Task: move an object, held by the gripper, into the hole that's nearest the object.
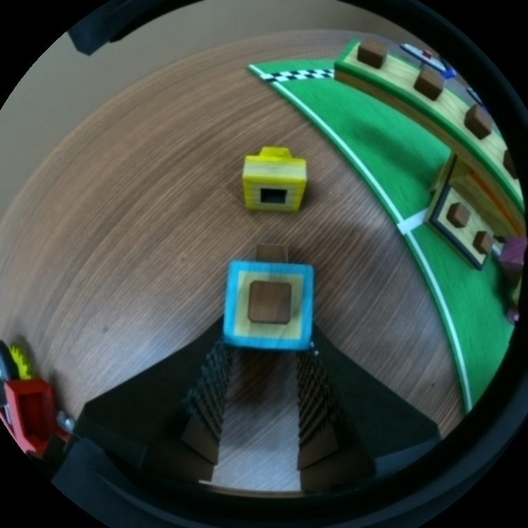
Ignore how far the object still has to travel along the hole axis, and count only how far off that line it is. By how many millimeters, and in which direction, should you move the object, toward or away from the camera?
5.0 mm away from the camera
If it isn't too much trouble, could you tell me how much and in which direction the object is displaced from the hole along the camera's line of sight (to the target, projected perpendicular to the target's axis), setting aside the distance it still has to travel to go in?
5.0 mm toward the camera
